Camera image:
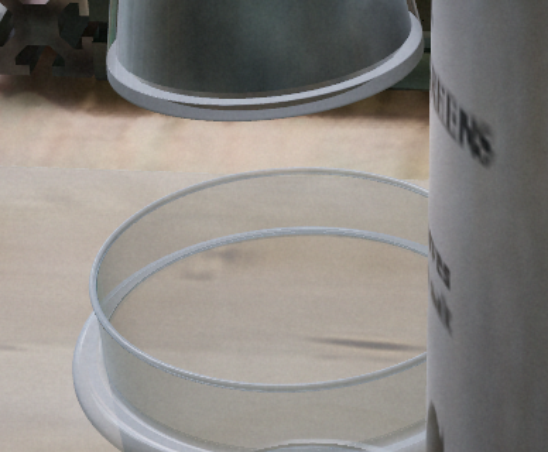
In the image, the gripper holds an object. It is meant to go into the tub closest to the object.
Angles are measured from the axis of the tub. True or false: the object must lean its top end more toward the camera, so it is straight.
True

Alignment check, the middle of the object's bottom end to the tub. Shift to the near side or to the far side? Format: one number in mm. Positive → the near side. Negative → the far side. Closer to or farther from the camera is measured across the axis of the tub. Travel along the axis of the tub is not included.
-3.2

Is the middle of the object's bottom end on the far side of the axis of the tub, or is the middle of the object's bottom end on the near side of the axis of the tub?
near side

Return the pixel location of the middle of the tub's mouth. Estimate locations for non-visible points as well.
[294, 268]

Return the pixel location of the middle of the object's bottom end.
[266, 59]

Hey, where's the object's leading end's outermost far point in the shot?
[264, 4]

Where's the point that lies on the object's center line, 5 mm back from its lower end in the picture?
[263, 35]

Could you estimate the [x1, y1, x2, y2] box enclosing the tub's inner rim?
[96, 170, 490, 383]

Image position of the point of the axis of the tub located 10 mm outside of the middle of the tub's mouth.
[292, 227]

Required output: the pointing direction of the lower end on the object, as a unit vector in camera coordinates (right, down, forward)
[0.08, 0.90, 0.44]

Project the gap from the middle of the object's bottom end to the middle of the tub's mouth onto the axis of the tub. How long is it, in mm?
50.5 mm

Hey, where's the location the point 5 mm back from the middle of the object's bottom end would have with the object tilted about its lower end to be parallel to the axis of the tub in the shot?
[264, 36]

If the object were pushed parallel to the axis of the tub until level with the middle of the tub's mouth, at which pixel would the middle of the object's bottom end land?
[276, 277]
